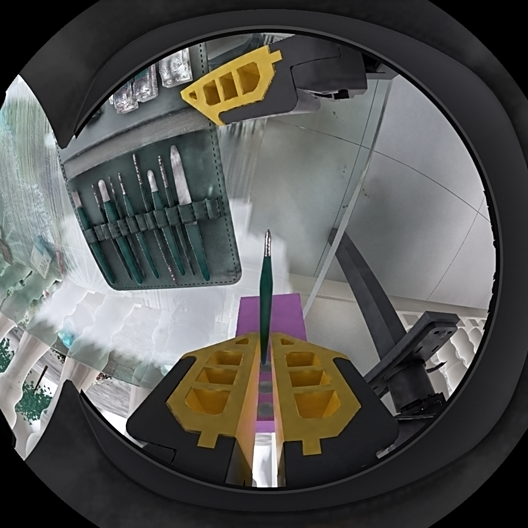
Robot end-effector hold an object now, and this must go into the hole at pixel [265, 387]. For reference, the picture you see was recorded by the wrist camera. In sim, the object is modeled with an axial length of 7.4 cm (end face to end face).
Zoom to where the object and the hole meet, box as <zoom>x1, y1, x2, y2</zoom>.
<zoom>210, 320, 310, 420</zoom>
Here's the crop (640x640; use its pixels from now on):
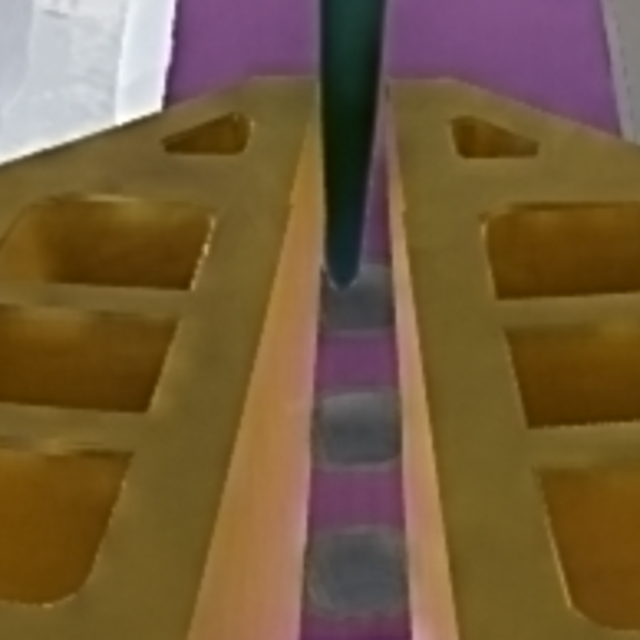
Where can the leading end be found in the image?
(341, 283)
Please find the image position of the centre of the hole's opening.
(358, 428)
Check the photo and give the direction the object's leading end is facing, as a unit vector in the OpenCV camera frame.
[-0.03, 0.86, 0.50]
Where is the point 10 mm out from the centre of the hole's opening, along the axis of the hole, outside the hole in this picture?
(347, 383)
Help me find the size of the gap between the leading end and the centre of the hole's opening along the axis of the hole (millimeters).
16 mm
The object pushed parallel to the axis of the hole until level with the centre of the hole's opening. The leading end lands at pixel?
(360, 364)
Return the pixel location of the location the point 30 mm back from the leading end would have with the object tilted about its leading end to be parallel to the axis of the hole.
(294, 68)
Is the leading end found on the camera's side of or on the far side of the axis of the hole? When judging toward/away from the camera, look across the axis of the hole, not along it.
Far side
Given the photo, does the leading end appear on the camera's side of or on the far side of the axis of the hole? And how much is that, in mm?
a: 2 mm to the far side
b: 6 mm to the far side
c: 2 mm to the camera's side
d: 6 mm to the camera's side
b
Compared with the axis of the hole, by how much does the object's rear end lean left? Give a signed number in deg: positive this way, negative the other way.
-8
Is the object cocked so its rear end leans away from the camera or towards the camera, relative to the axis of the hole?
Away
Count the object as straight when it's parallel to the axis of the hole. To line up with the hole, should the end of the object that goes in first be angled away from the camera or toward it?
away
